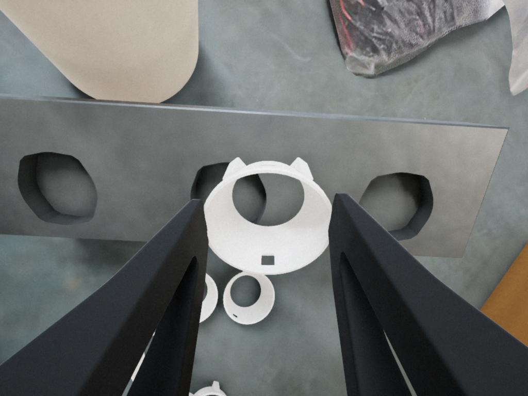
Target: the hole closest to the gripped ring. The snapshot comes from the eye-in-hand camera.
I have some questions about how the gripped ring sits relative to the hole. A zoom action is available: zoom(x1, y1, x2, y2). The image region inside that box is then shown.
zoom(130, 50, 420, 340)
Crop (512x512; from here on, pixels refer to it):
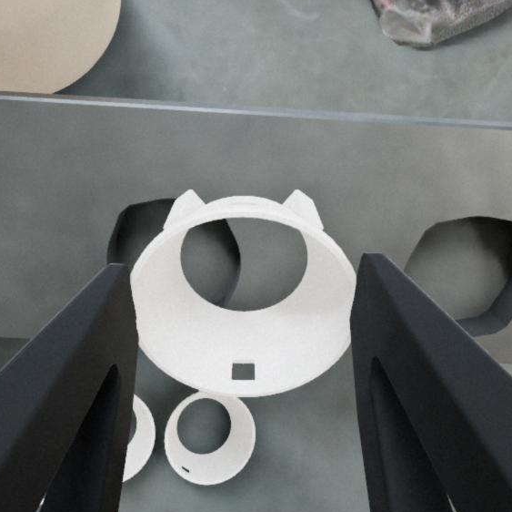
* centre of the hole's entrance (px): (173, 264)
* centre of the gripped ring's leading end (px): (243, 260)
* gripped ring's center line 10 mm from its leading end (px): (243, 289)
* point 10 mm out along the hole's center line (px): (168, 278)
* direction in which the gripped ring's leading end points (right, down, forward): [0.02, -0.52, 0.85]

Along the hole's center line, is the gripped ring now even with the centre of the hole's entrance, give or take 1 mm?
no
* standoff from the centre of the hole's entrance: 2.96 cm
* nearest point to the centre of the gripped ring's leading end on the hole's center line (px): (156, 315)
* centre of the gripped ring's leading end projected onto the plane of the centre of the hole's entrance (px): (242, 220)
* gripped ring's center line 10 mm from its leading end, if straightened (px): (244, 280)

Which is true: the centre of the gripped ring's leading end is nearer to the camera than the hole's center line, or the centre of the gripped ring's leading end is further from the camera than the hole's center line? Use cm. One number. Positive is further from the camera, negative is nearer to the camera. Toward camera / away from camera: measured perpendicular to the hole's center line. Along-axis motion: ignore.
-1.52

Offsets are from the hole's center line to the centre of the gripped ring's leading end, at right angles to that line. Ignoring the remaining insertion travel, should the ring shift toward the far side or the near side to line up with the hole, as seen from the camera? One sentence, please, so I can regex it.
It should shift toward the far side.

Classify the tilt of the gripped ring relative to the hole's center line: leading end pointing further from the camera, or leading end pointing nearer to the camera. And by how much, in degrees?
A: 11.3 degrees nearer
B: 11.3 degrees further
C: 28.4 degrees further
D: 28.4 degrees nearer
A

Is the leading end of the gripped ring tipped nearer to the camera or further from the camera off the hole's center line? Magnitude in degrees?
11.3 degrees nearer
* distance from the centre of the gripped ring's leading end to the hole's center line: 2.15 cm
